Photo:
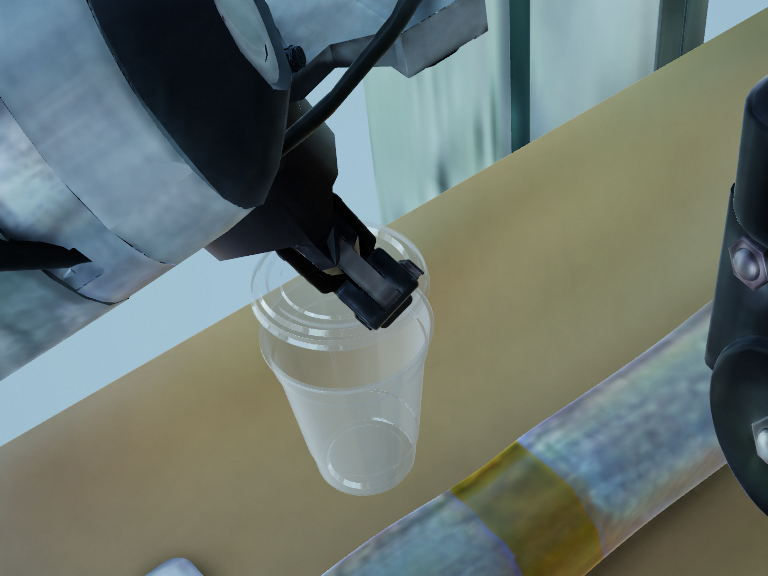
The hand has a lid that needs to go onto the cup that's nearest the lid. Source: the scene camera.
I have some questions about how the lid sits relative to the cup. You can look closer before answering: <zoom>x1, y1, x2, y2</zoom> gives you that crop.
<zoom>180, 130, 480, 430</zoom>
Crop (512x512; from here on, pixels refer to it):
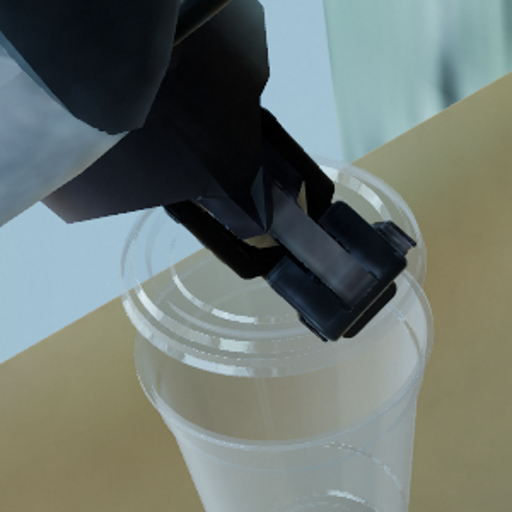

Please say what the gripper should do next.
Move the lid 26 mm nearer to the camera. Then push it straight on.
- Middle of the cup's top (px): (283, 334)
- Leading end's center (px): (272, 264)
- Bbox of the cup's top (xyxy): [134, 232, 433, 447]
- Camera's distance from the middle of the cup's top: 59.2 cm
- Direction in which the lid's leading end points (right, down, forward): [0.06, 0.72, 0.69]
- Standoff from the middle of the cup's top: 5 mm
